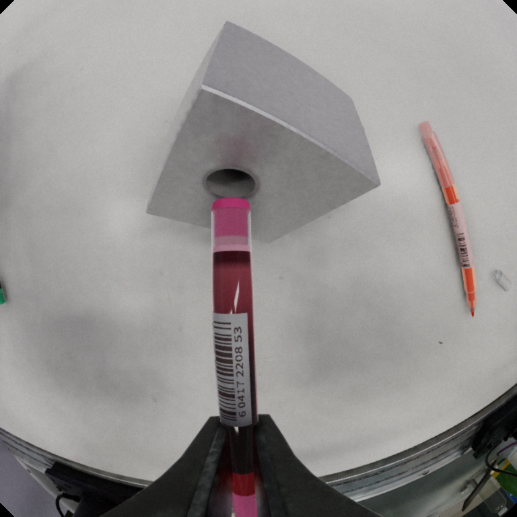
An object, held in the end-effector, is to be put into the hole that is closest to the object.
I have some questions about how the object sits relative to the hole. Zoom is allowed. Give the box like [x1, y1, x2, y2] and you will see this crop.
[120, 130, 320, 330]
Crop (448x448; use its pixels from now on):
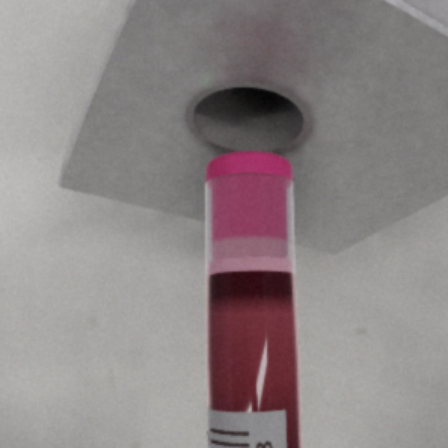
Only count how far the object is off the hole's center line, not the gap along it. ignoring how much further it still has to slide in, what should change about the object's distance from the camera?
make it closer
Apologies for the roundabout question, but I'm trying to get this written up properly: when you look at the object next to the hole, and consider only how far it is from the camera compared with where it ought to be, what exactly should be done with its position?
Move it closer to the camera
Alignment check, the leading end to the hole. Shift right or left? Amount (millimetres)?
left, 0.5 mm
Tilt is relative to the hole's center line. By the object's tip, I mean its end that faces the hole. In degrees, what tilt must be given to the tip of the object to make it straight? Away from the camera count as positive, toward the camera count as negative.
+14°
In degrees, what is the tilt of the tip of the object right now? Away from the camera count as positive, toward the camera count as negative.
-14°
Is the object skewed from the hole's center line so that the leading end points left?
yes
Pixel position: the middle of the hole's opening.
[248, 121]
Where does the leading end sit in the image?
[248, 162]
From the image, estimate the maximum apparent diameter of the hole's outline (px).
111 px
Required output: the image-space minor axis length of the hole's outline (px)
64 px
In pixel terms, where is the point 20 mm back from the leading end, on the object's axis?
[252, 341]
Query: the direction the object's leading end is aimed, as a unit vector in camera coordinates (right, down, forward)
[-0.03, -1.00, 0.07]
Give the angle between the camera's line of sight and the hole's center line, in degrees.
55°
